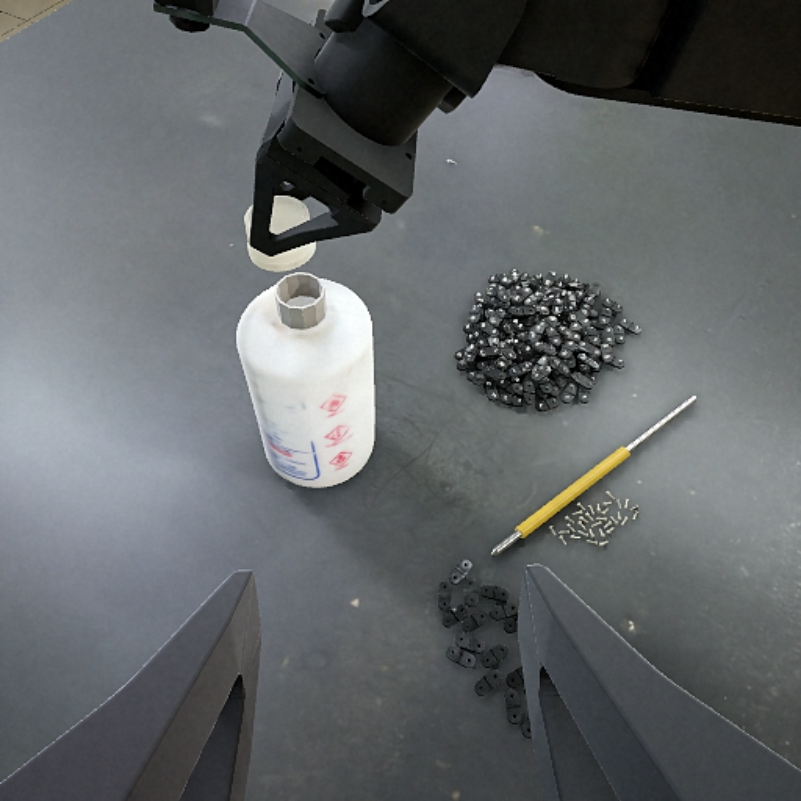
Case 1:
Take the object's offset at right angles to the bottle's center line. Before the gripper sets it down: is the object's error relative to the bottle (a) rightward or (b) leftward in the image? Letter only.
b
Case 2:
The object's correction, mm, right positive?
6.8 mm
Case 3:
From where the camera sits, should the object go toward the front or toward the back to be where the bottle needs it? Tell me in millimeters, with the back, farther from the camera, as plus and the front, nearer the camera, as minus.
+3.7 mm
